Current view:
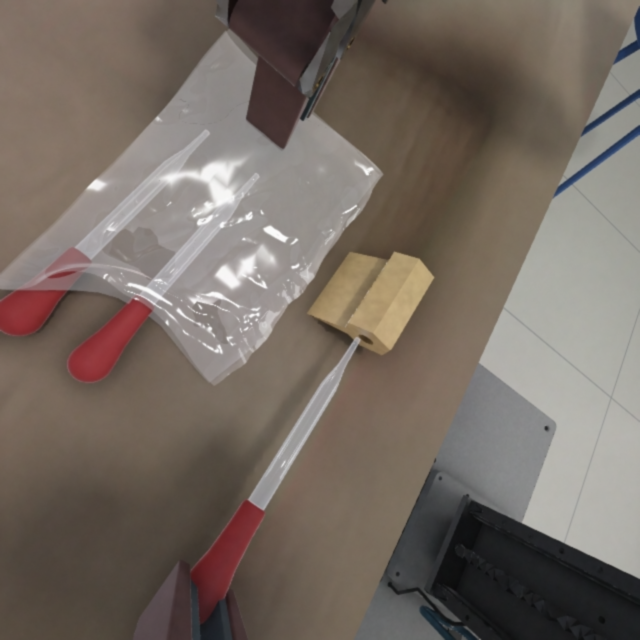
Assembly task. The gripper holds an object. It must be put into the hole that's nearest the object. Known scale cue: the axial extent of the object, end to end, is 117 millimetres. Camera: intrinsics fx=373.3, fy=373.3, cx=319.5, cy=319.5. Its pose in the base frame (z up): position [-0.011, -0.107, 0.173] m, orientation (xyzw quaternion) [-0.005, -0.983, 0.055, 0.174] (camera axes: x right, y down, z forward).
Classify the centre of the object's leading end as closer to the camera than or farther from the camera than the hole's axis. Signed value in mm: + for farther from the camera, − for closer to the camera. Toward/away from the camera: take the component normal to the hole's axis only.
2.2
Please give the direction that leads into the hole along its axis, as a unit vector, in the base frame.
[-0.60, -0.80, 0.00]
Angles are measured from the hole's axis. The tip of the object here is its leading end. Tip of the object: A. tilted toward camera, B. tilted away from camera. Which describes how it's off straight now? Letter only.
B
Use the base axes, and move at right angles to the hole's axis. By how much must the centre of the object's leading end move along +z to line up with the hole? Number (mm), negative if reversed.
3.2
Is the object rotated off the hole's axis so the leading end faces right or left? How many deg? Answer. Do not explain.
1° left
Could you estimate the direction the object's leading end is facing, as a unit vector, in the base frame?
[-0.62, -0.78, -0.11]
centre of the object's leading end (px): (358, 339)
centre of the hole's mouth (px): (365, 339)
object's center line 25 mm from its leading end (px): (329, 384)
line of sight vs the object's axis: 66°
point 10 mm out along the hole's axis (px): (354, 358)
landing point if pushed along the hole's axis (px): (359, 337)
